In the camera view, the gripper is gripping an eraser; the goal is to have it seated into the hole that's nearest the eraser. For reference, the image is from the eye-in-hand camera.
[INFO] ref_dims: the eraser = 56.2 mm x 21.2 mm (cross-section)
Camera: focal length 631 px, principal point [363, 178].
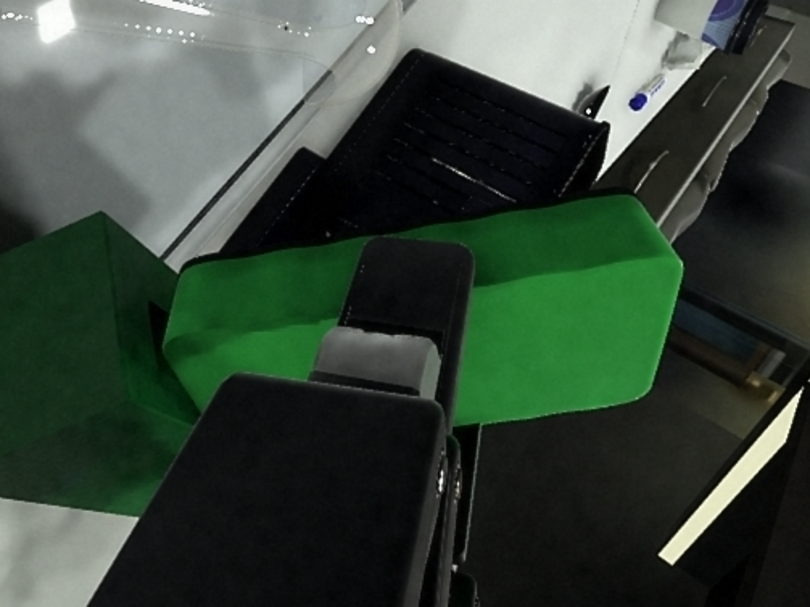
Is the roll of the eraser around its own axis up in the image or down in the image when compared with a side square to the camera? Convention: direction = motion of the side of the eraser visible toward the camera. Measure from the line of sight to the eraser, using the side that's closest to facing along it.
Up

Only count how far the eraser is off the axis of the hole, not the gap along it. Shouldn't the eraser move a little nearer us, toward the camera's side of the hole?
No

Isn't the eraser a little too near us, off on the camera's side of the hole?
Yes

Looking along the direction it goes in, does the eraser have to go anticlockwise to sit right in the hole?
Yes

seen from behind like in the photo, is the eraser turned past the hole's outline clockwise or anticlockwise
clockwise
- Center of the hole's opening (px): [207, 374]
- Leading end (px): [202, 369]
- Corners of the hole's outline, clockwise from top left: [145, 297], [240, 364], [258, 436], [160, 388]
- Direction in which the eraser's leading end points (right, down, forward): [-0.98, 0.17, 0.04]
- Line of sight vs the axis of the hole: 71.1 deg
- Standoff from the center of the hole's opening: 5.9 mm
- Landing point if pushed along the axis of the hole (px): [179, 380]
